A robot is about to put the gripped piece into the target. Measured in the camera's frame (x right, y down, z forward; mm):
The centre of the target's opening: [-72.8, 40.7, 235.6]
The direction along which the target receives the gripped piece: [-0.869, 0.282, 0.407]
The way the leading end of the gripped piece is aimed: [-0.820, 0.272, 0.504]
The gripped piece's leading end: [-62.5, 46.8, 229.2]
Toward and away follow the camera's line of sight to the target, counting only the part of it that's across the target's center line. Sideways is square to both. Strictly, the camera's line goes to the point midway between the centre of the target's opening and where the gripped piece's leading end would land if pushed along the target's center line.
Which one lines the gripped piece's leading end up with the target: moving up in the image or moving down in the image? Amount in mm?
9.2 mm up
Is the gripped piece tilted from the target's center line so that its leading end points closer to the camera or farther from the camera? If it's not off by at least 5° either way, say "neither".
Farther
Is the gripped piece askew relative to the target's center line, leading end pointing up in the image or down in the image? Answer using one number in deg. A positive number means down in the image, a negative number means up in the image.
0
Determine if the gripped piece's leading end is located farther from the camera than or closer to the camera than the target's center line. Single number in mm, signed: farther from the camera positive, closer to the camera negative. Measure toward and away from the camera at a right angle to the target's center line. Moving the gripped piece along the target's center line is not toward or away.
-1.5
